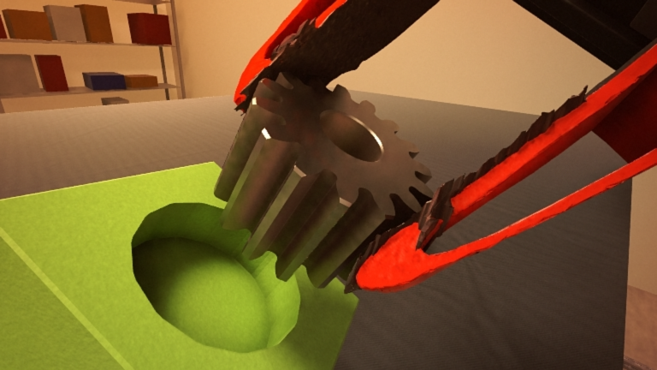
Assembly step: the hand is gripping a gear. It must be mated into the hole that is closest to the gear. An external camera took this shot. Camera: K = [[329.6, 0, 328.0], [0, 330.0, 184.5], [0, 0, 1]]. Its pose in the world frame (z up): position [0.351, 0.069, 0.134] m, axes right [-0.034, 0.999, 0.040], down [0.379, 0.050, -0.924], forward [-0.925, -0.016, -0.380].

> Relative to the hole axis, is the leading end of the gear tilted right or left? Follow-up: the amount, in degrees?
4 deg right
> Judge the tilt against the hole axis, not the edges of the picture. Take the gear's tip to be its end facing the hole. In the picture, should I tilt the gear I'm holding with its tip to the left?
Yes
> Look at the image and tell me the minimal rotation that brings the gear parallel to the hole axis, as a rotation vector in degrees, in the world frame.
[-7, -13, 9]
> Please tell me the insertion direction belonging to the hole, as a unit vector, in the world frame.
[0.00, -0.58, -0.81]
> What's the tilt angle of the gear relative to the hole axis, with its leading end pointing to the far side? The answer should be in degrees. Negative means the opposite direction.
17
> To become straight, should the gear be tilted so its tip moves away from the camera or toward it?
It should be tilted so its tip moves toward the camera.
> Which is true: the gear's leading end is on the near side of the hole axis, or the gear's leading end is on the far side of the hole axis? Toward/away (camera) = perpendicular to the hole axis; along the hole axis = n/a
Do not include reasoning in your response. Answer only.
far side
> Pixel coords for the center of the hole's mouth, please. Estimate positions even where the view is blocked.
[227, 265]
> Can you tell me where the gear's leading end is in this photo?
[299, 210]
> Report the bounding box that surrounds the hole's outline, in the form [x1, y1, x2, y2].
[132, 202, 300, 351]
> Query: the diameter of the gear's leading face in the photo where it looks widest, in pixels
171
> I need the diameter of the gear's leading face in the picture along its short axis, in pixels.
118
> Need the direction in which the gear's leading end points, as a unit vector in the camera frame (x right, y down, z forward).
[-0.48, 0.65, 0.59]
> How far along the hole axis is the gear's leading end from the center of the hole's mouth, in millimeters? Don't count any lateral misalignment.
23.9 mm
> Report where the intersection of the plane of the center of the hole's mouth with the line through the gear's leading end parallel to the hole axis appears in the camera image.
[248, 270]
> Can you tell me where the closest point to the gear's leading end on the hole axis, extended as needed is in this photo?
[279, 201]
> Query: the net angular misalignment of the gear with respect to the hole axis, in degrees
18
